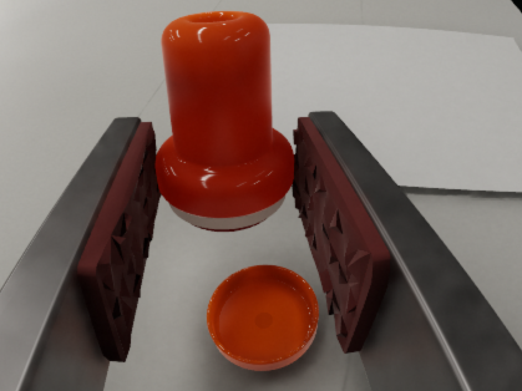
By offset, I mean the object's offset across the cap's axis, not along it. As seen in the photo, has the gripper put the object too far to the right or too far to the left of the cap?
It has put it too far to the left.
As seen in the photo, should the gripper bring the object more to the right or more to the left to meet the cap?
It should bring it more to the right.
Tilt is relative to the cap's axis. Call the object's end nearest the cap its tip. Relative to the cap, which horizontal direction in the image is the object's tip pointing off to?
Left
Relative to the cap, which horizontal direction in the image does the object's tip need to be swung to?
Right
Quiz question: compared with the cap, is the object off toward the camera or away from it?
Away from it
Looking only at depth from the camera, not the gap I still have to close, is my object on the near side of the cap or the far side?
It's on the far side.
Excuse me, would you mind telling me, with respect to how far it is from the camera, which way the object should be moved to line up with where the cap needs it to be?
Nearer the camera
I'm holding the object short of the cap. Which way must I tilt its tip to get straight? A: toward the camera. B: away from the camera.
B
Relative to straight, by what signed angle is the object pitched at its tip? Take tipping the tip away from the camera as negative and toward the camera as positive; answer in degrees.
+13°
